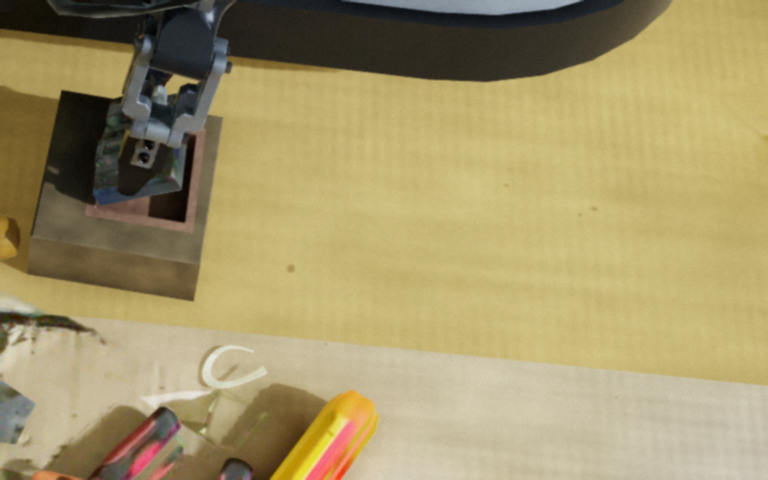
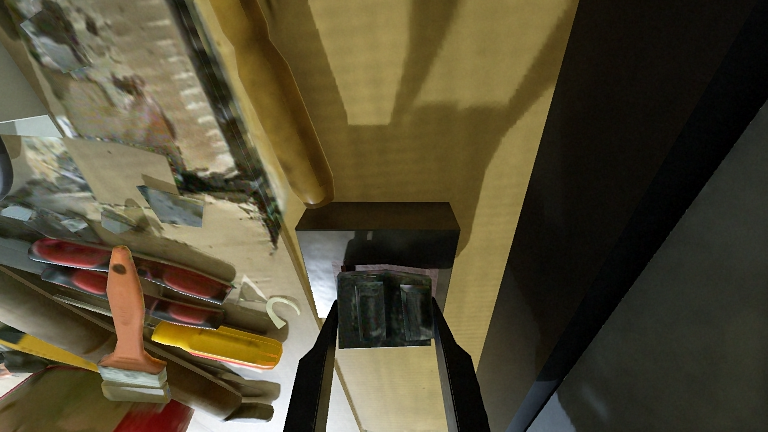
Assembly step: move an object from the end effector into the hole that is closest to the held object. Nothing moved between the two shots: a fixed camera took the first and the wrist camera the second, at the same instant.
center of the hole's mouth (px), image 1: (146, 170)
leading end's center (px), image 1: (147, 155)
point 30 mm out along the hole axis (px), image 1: (152, 131)
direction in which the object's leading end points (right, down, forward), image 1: [0.36, 0.59, 0.72]
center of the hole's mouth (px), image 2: (385, 288)
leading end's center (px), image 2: (384, 304)
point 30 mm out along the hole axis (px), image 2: (384, 333)
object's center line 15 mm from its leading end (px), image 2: (384, 315)
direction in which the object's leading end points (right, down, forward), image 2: [0.01, -0.04, 1.00]
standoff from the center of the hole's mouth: 12.0 mm
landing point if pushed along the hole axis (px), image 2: (385, 288)
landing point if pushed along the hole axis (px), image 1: (145, 170)
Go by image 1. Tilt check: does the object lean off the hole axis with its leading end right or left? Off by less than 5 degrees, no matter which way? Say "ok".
right
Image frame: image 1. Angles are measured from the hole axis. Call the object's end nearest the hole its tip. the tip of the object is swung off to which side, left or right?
right
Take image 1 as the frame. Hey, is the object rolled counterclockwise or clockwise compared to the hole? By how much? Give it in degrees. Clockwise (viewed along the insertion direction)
counterclockwise, 1 degree
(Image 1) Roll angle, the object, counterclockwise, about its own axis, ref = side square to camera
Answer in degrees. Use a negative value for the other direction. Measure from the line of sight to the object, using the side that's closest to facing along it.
-33
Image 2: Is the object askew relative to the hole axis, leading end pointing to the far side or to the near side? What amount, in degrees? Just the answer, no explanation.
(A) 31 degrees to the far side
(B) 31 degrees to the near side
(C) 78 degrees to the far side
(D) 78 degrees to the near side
A
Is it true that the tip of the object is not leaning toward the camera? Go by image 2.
Yes
